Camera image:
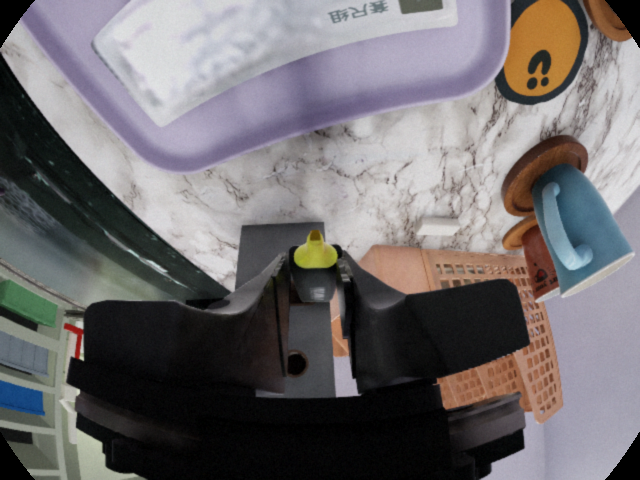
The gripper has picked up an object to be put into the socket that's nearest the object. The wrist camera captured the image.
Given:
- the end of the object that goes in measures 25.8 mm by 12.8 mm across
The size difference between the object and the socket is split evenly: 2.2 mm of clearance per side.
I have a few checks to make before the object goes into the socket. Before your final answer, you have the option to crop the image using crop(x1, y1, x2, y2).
crop(230, 200, 390, 360)
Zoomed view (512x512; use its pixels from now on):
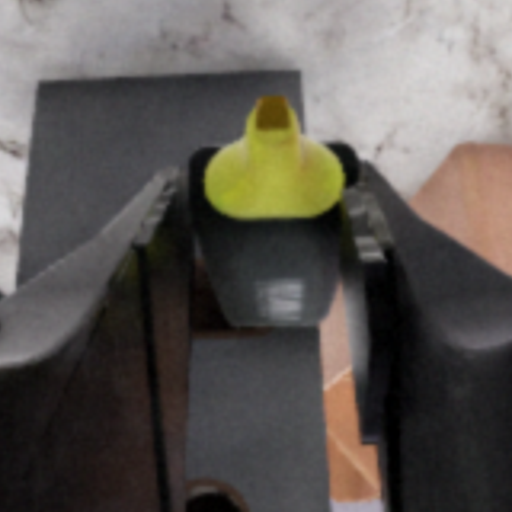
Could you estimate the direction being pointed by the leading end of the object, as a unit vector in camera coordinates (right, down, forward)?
[-0.01, 0.46, 0.89]
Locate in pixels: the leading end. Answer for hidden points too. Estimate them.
(276, 303)
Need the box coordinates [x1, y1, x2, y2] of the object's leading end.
[226, 278, 327, 328]
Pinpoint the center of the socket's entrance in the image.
(200, 298)
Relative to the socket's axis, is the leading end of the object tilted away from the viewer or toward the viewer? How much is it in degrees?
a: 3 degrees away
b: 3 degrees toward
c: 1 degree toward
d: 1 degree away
a
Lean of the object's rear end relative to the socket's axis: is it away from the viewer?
no
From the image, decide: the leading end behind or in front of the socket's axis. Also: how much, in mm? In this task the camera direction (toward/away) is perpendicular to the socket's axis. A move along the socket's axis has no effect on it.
in front, 4.3 mm
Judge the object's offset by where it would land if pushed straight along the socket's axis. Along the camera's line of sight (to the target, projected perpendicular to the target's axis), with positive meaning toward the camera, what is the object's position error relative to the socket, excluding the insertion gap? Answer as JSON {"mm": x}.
{"mm": 4.3}
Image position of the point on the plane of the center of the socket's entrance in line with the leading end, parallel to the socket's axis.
(276, 303)
